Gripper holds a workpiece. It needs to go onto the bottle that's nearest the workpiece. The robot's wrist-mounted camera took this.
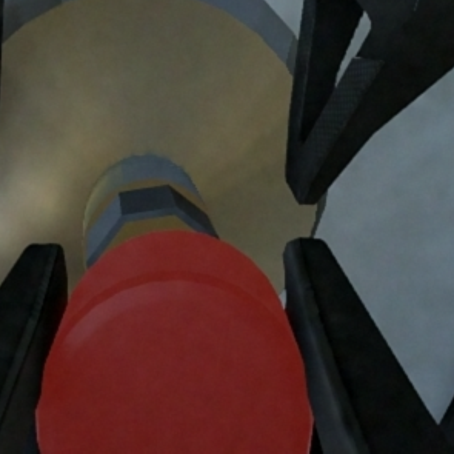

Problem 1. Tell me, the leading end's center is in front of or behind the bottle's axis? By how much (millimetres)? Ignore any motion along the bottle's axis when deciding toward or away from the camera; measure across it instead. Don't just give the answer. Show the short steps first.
Leading end at (174, 342), bottle at (157, 279)
Gap along the axis ≈ 30.6 mm
Pushed straight on, it lands at (156, 262)
Its miss has a component of 16.7 px toward the viewer
Scale that way ≈ 5.54 px/mm
Offset = 16.7 / 5.54 = 3.0 mm
Answer: In front, 3.0 mm

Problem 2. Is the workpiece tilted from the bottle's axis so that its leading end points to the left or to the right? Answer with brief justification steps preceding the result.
Leading end at (174, 342)
20 mm back along its center line: (174, 423)
If it were straight, that would be at (194, 427)
The difference has a component of 18.8 px to the left
At about 9.01 px/mm, that's 18.8 / 9.01 = 2.1 mm
Its back end leans asin(2.1 / 20) = 6° that way, so its leading end points to the right
Answer: Right
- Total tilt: 7 degrees
